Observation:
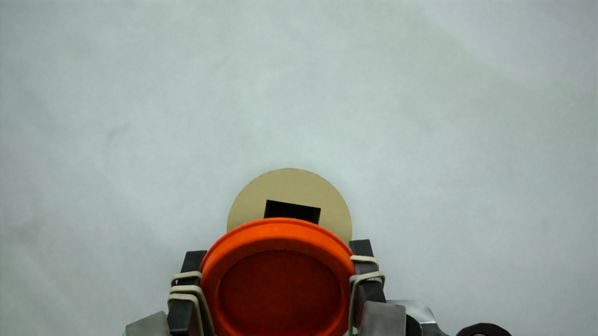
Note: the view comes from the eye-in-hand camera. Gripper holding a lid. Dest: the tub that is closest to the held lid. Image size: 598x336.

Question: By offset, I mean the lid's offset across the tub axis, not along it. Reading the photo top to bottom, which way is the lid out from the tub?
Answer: Toward the bottom
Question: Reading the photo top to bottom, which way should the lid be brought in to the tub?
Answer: Toward the top
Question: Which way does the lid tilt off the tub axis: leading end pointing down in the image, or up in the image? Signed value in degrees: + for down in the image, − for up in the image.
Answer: -27
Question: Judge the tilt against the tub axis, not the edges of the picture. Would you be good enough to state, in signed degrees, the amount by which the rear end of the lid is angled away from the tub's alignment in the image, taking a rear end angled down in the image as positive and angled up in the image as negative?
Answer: +27°
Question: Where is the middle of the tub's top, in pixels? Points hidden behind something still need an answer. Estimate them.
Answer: [289, 230]
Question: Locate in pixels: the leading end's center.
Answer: [280, 286]
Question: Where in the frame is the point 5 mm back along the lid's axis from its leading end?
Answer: [279, 297]
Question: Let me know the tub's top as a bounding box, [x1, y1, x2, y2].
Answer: [226, 168, 352, 293]
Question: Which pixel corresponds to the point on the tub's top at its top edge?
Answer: [289, 167]
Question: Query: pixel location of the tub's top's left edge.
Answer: [226, 230]
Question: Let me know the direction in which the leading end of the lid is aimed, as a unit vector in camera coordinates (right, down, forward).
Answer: [-0.01, -0.45, 0.89]
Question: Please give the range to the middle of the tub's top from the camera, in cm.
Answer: 19.3 cm
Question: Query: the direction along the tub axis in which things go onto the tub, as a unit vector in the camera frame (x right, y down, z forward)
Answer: [-0.02, 0.00, 1.00]
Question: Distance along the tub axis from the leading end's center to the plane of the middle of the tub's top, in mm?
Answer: Unclear from nearly end-on: roughly 12 to 32 mm. A look from the side would settle it.
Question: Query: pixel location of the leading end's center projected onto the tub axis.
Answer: [290, 241]
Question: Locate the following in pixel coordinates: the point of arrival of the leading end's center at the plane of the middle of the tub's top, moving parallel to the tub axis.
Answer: [281, 269]
